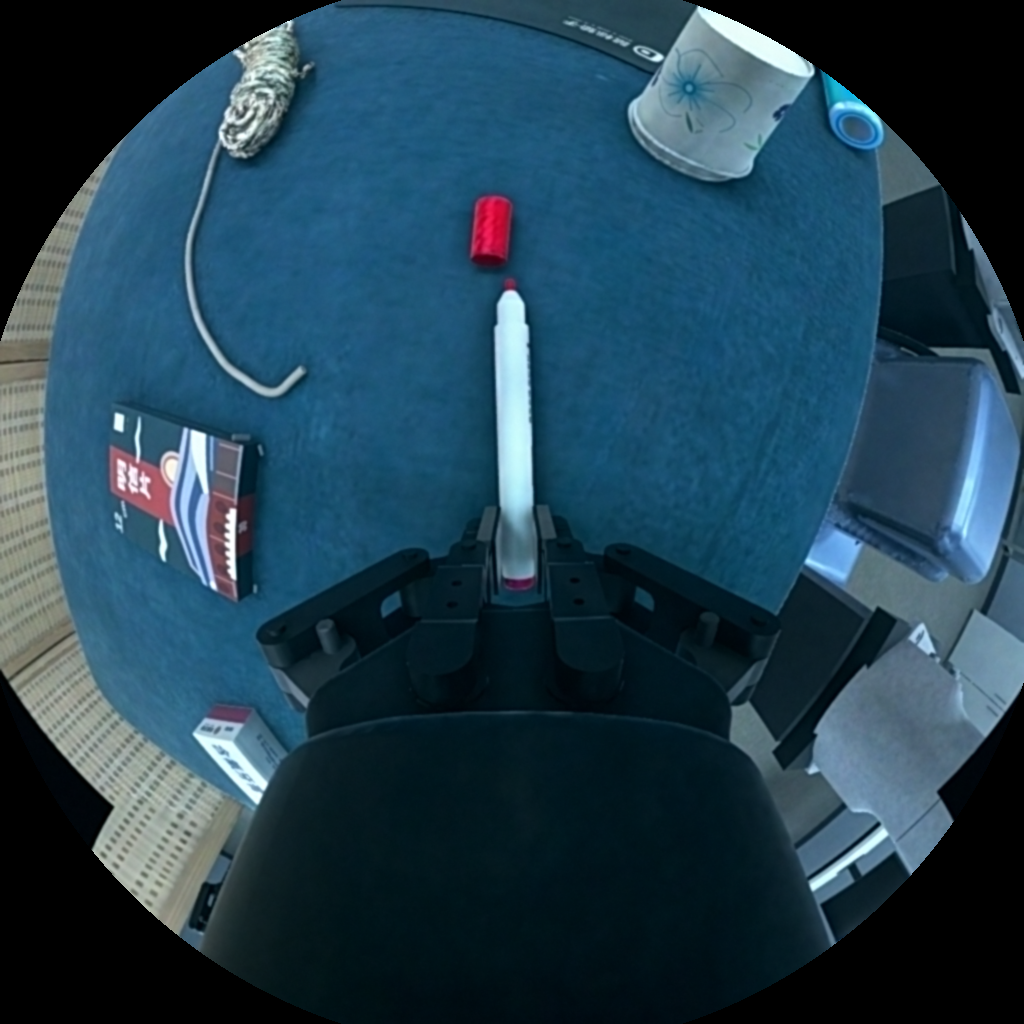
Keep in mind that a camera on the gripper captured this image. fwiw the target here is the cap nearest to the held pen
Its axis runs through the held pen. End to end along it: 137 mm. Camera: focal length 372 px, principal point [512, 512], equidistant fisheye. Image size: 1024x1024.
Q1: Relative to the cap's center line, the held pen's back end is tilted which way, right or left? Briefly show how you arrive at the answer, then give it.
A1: Leading end at [509, 279]
50 mm back along its center line: [513, 384]
If it were straight, that would be at [502, 386]
The difference has a component of 9.6 px right
At about 2.32 px/mm, that's 9.6 / 2.32 = 4.1 mm
Its back end leans asin(4.1 / 50) = 5° that way, so its leading end points left
Final answer: right
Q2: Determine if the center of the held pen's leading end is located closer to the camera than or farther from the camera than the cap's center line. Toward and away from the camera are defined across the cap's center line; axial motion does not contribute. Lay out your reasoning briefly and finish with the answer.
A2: Leading end at [509, 279], cap at [488, 260]
Gap along the axis ≈ 7.3 mm
Pushed straight in, it lands at [511, 265]
Its miss has a component of 3.3 px farther from the camera
Scale that way ≈ 0.77 px/mm
Offset = 3.3 / 0.77 = 4.3 mm
Final answer: farther
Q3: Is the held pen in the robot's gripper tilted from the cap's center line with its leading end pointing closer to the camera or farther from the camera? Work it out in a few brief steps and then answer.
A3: If it were straight, the held pen would be seen about 71° from end-on
It's seen about 62° from end-on
Its back end leans 71 - 62 = 9° closer to the camera, so its leading end points farther from the camera
Final answer: farther
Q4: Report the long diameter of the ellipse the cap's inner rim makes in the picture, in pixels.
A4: 31 px
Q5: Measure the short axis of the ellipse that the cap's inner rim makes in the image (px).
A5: 11 px
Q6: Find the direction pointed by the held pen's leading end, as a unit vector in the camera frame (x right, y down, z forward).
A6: [-0.03, -0.99, -0.13]
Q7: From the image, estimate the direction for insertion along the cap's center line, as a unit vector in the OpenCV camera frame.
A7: [0.06, -0.96, -0.28]
